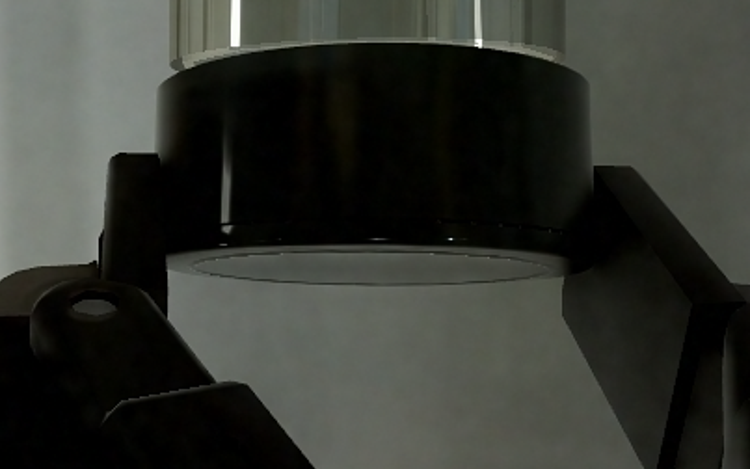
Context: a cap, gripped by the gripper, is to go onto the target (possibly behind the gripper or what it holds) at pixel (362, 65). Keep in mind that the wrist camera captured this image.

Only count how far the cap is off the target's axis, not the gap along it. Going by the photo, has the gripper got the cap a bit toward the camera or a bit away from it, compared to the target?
A bit toward the camera, 4 mm.
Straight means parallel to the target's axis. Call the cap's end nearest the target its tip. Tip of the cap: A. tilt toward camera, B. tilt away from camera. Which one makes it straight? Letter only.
A
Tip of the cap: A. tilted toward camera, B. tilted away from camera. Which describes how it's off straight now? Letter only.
B
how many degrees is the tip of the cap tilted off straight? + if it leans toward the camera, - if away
-7°
